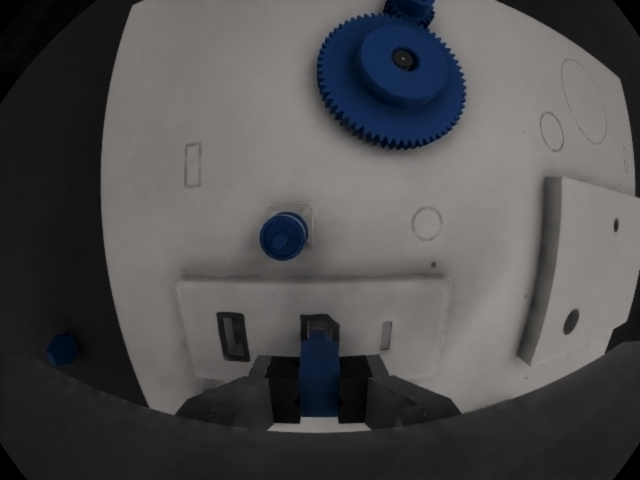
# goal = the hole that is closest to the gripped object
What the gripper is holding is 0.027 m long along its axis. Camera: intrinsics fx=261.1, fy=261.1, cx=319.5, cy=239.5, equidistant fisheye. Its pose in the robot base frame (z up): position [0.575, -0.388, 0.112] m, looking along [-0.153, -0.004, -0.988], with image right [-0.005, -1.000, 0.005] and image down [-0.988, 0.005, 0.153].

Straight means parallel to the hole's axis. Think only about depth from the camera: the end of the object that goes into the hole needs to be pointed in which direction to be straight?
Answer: Away from the camera

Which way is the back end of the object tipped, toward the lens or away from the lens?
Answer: Away from the lens

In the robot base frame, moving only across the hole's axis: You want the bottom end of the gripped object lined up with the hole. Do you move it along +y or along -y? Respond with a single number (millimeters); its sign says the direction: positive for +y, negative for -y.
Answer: 0

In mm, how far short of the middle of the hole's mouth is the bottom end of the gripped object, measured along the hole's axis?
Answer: 6 mm

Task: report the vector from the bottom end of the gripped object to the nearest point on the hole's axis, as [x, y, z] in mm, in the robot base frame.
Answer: [0.1, -0.2, 0.0]

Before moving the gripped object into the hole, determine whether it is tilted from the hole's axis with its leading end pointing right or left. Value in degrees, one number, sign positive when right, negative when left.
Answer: 0

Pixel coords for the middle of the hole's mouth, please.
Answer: [319, 340]

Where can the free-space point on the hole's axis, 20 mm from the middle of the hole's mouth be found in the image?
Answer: [320, 369]

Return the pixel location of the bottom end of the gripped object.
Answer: [319, 347]

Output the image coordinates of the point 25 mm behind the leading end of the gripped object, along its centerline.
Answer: [319, 393]

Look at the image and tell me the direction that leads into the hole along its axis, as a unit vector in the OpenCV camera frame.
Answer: [0.00, -0.15, 0.99]

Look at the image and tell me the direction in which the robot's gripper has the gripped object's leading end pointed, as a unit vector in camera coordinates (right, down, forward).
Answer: [0.00, -0.22, 0.98]

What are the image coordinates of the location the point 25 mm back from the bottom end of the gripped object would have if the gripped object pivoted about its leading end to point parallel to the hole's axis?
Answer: [319, 389]

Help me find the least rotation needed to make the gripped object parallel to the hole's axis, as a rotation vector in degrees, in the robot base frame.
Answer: [0, 4, 0]

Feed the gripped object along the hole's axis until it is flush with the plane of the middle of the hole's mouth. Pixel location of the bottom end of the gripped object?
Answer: [319, 340]

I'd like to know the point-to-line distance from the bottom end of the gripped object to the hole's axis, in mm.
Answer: 0 mm
